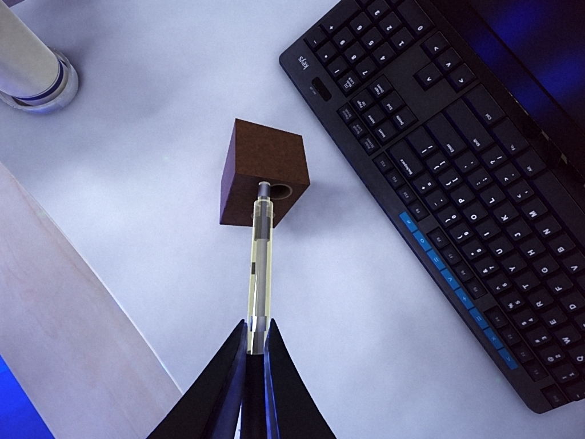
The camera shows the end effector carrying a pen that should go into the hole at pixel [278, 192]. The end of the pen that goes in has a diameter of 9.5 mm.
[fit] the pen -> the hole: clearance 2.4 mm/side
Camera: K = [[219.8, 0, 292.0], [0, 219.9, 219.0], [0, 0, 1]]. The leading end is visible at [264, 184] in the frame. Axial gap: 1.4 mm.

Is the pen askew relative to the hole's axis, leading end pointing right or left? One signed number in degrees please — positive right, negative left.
5.5

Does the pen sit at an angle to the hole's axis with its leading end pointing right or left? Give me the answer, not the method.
right

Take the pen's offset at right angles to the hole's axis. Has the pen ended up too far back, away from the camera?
No

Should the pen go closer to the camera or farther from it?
Farther

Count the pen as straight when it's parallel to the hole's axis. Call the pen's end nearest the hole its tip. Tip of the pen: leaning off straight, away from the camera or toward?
Toward

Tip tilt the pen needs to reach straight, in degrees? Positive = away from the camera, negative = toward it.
+4.7°
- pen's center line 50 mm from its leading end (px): [260, 280]
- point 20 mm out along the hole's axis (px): [281, 223]
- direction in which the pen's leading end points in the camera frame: [-0.01, -0.93, 0.36]
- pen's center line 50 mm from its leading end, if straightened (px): [270, 278]
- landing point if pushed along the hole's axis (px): [264, 182]
